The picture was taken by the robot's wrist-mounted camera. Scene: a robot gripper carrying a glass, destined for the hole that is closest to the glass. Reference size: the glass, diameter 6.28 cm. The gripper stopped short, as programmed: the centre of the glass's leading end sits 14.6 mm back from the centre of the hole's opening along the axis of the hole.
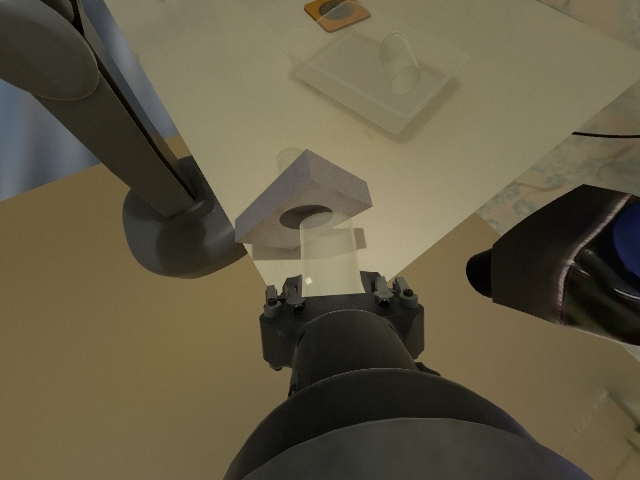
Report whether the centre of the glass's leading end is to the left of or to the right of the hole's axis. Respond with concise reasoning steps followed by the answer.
Leading end at x=326, y=225, hole at x=306, y=218
Gap along the axis ≈ 14.6 mm
Pushed straight in, it lands at x=324, y=214
Its miss has a component of 17.9 px to the right
Scale that way ≈ 0.82 px/mm
Offset = 17.9 / 0.82 = 21.8 mm
Answer: Right
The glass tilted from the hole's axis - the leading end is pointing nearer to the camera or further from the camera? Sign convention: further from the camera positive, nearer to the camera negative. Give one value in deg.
4
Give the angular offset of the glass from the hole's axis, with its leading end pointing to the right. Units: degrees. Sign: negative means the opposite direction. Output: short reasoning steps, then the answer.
Leading end at x=326, y=225
50 mm back along its center line: x=329, y=266
If it were straight, that would be at x=333, y=266
The difference has a component of 3.4 px to the left
At about 0.9 px/mm, that's 3.4 / 0.9 = 3.8 mm
Its back end leans asin(3.8 / 50) = 4° that way, so its leading end points to the right
Answer: 4
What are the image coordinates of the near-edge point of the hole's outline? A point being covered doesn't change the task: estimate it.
x=303, y=205
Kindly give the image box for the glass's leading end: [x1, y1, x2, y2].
[299, 211, 352, 236]
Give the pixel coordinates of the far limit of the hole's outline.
x=309, y=228
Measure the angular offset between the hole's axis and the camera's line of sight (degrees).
64
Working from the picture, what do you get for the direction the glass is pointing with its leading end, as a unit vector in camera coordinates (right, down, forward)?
[-0.07, -0.92, 0.39]
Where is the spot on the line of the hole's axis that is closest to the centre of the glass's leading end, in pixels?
x=308, y=229
